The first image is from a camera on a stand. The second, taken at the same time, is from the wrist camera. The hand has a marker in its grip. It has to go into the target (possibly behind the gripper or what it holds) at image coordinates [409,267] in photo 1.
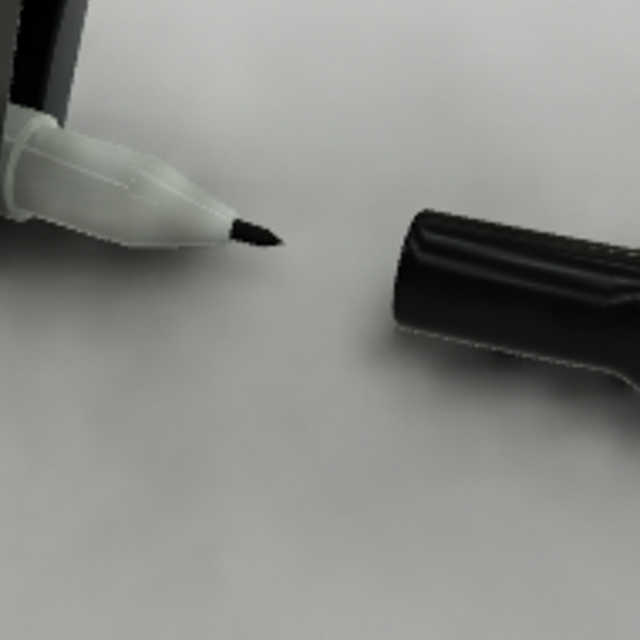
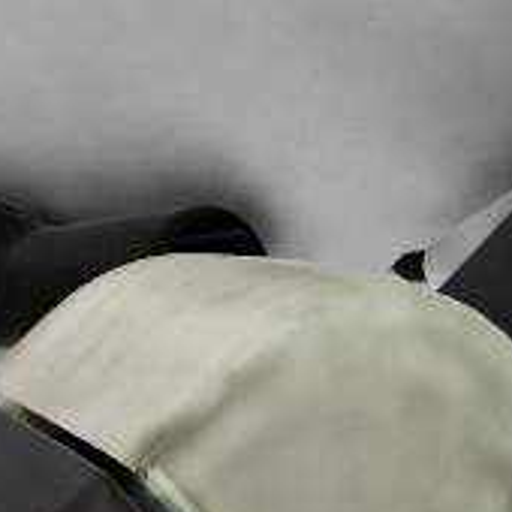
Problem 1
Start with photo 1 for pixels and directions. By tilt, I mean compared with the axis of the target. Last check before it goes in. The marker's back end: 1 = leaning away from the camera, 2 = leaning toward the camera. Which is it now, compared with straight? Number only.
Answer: 2
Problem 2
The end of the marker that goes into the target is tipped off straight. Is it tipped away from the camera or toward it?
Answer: away
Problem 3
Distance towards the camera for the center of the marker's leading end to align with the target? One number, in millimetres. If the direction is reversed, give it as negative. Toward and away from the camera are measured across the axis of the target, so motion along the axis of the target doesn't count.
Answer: +3
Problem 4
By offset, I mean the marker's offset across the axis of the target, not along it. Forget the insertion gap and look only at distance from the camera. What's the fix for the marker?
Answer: Move it toward the camera.
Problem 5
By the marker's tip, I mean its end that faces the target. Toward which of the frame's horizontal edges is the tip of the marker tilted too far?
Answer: Toward the bottom edge
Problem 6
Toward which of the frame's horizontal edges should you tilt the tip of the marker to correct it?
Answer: Toward the top edge
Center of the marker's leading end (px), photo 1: (286,243)
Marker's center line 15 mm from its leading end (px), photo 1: (133,199)
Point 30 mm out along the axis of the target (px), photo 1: (96,192)
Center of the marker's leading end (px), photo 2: (388,268)
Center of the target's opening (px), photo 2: (216,283)
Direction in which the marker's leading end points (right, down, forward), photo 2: [-0.63, 0.15, 0.76]
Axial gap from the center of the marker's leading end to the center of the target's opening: 12 mm
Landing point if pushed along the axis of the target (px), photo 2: (256,282)
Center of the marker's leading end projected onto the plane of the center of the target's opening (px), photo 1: (416,273)
